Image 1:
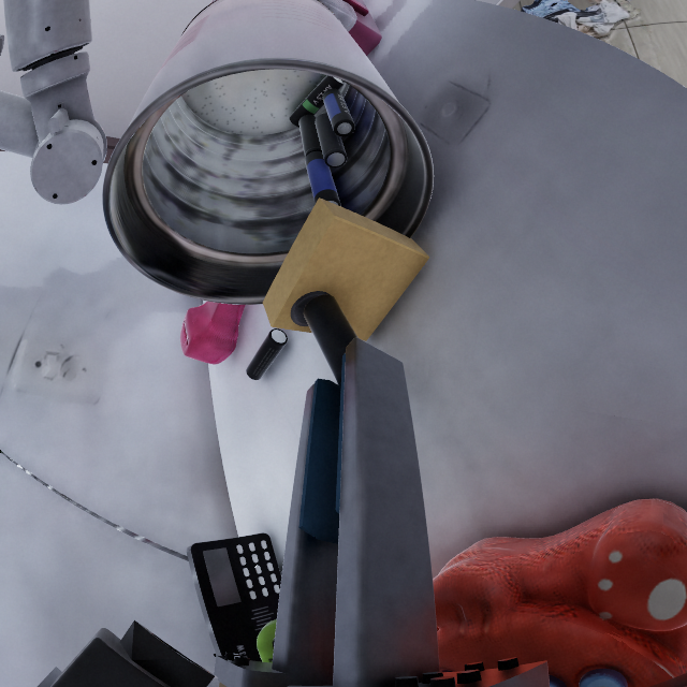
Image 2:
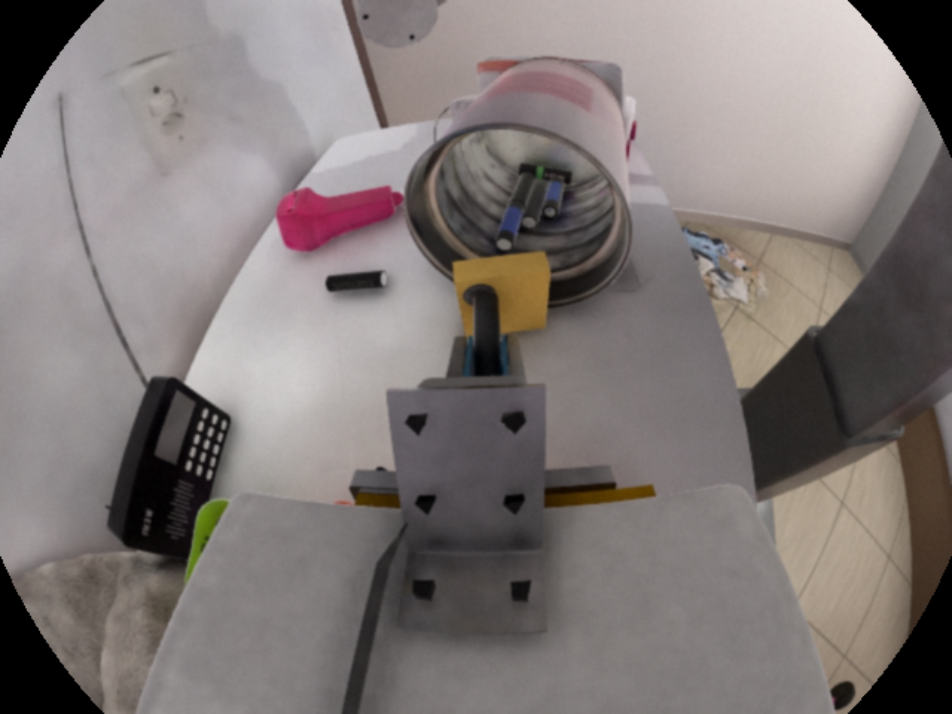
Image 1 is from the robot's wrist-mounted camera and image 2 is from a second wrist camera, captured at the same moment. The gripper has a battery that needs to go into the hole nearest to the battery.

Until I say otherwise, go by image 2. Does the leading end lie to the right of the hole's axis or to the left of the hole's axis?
right

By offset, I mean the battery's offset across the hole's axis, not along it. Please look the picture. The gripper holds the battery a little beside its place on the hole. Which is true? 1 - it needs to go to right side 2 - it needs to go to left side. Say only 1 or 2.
2

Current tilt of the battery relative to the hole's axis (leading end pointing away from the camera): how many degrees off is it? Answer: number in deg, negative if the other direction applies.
-7

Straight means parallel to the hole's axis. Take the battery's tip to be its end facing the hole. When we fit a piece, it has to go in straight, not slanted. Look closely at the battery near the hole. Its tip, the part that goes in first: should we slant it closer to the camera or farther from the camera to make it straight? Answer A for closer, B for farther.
B

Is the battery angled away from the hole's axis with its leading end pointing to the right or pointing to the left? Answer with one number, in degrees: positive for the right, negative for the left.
5

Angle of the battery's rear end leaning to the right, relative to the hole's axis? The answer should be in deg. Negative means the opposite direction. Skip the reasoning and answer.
-5
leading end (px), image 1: [318, 304]
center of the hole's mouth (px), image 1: [312, 309]
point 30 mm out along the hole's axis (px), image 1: [340, 365]
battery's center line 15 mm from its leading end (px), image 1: [333, 332]
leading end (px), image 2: [486, 296]
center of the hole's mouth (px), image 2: [479, 295]
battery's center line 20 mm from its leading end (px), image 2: [486, 327]
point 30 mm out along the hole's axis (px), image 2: [485, 339]
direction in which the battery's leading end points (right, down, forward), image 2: [-0.01, -0.91, 0.42]
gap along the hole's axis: 0.6 mm
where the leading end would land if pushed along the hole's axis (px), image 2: [486, 295]
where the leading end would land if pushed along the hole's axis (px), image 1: [317, 303]
